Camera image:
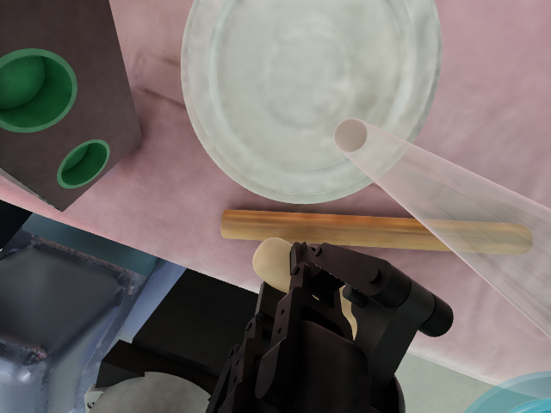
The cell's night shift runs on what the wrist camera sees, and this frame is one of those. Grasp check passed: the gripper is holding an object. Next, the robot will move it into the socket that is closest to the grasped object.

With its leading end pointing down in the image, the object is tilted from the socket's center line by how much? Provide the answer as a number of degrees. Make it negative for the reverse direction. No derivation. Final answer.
0
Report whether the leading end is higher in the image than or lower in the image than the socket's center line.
higher
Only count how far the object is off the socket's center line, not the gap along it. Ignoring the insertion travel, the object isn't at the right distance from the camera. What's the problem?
It's too close to the camera.
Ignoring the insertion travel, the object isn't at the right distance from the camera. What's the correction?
Move it farther from the camera.
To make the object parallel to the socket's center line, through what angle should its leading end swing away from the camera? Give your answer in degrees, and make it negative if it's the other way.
0
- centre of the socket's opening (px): (85, 164)
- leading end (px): (257, 249)
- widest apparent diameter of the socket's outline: 54 px
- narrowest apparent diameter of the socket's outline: 31 px
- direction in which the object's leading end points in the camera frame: [-0.82, -0.56, -0.11]
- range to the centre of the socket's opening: 20.5 cm
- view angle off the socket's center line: 60°
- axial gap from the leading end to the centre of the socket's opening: 128.6 mm
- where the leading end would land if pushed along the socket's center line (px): (97, 146)
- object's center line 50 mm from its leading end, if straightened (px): (312, 284)
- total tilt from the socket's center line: 0°
